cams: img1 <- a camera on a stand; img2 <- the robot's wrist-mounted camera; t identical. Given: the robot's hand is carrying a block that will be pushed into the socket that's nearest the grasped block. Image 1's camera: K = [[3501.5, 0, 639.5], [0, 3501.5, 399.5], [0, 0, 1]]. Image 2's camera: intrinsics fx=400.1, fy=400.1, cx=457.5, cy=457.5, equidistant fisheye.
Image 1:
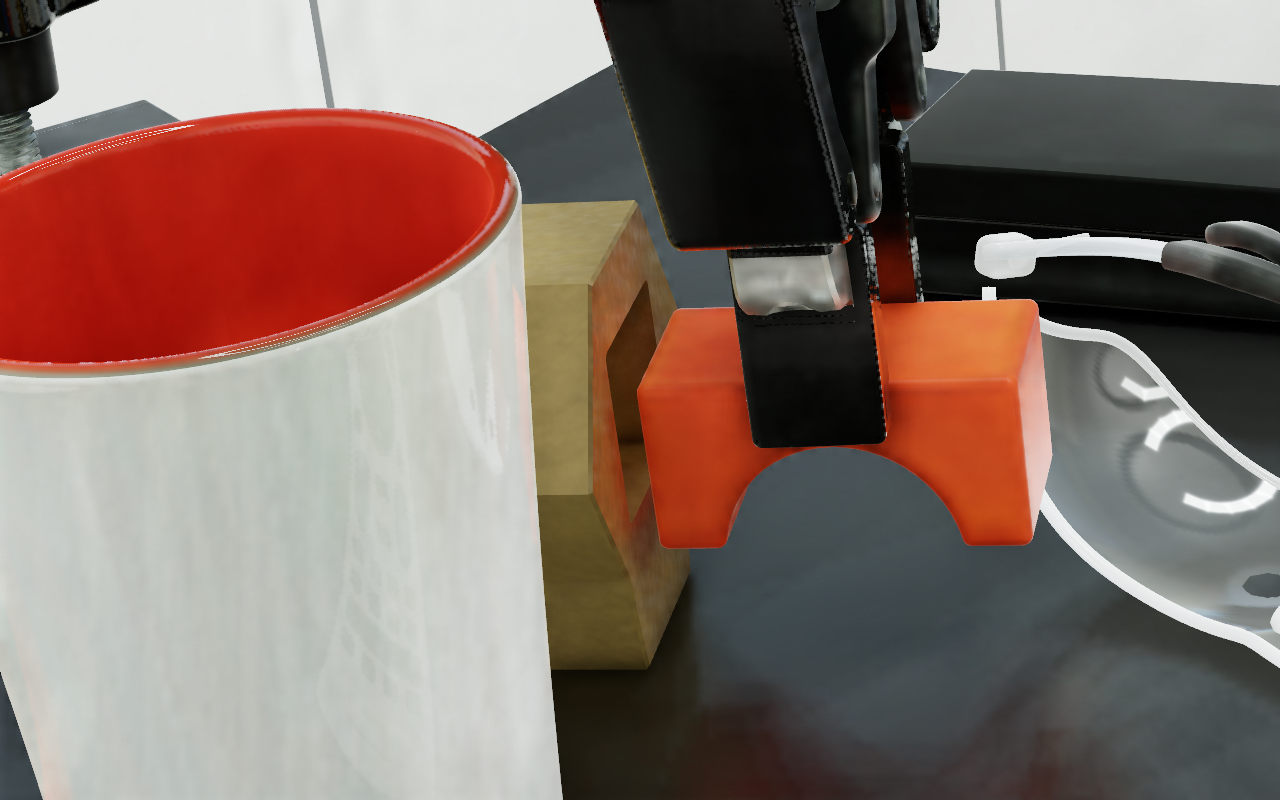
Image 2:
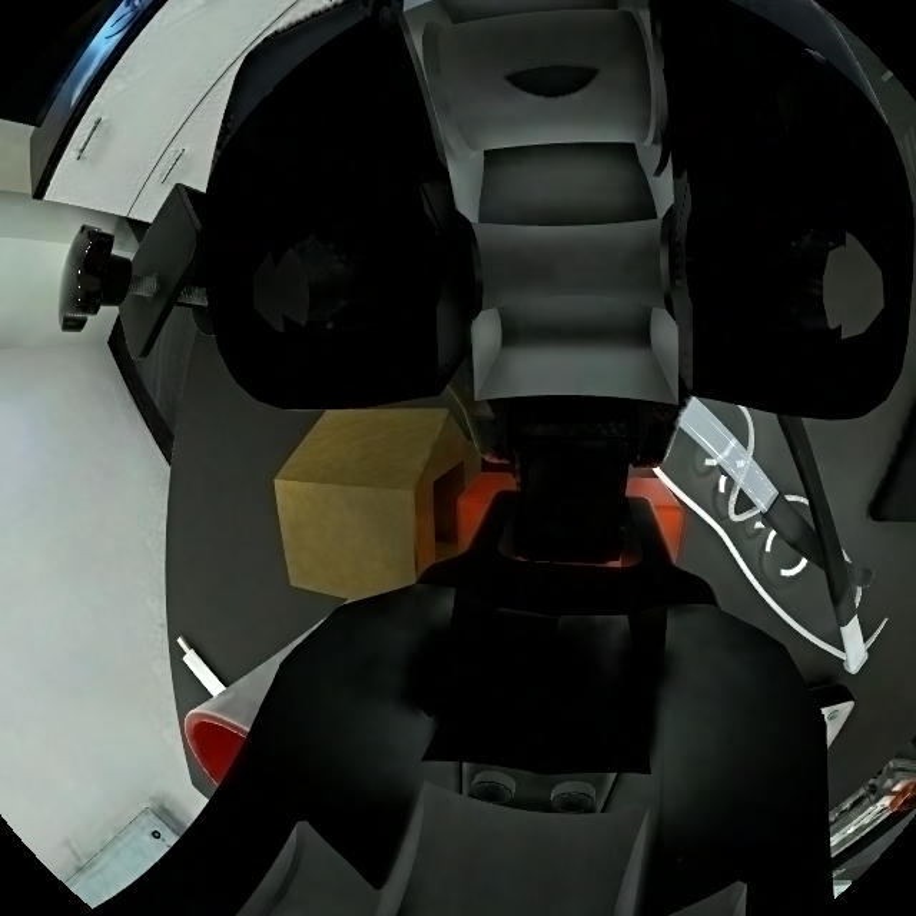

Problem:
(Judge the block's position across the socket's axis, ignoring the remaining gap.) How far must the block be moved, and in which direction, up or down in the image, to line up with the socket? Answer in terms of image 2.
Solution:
2.7 mm up

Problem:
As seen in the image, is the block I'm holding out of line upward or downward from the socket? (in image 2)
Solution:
downward

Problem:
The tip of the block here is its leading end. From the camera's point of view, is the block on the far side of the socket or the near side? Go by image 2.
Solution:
The far side

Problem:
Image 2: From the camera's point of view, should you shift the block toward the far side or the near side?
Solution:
The near side
